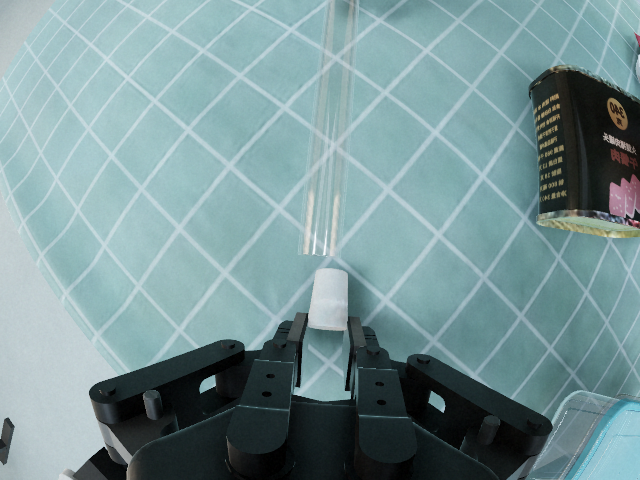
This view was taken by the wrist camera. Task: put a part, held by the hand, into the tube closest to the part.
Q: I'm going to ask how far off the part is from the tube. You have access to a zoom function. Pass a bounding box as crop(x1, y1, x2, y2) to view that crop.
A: crop(270, 240, 380, 350)
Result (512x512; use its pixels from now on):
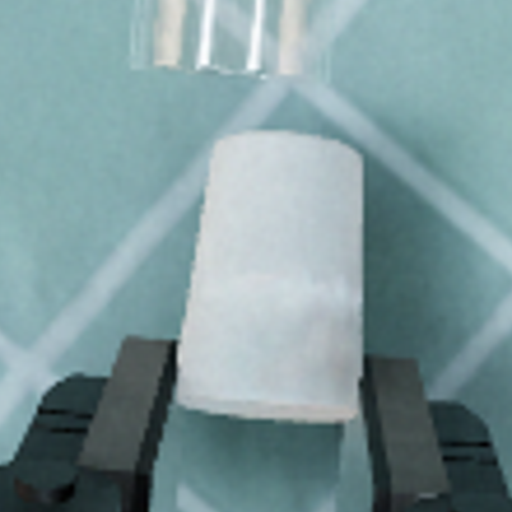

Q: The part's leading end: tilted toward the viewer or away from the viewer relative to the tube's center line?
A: away

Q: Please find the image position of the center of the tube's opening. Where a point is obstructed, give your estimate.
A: (228, 75)

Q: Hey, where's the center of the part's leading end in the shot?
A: (287, 150)

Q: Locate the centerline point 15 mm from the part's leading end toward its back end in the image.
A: (276, 288)

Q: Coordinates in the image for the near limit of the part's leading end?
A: (291, 130)

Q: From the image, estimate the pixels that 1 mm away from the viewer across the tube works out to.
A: 0.3

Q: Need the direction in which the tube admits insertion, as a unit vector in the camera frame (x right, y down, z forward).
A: [0.09, -1.00, 0.03]

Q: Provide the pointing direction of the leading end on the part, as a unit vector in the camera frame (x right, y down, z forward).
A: [0.09, -0.93, 0.36]

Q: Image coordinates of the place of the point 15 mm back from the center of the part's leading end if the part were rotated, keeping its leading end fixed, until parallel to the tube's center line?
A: (274, 288)

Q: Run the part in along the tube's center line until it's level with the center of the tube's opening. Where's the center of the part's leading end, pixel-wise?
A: (294, 79)
